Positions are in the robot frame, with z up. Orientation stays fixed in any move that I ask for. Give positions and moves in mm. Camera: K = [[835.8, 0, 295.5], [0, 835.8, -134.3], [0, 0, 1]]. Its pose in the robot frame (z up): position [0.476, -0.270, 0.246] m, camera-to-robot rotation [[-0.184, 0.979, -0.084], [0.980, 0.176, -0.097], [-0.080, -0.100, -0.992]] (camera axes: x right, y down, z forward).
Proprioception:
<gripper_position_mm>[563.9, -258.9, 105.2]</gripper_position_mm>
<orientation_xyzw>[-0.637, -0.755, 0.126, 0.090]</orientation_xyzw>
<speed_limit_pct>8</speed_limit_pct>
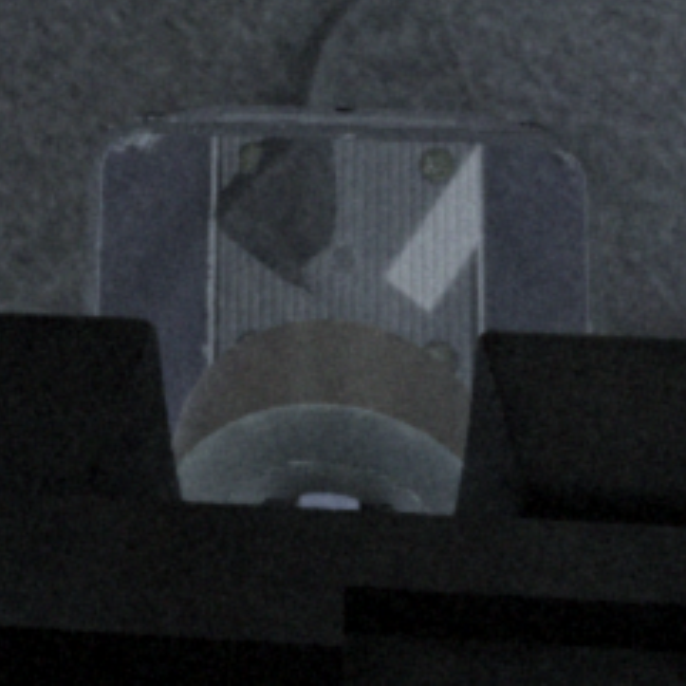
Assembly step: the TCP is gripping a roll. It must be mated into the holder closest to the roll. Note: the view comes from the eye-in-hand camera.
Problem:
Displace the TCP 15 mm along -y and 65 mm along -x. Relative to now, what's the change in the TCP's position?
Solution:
[-65.0, -15.0, 0.0]
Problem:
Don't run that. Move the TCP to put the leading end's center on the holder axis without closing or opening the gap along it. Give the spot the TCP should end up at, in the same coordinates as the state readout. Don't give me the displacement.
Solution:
[563.6, -259.1, 105.2]
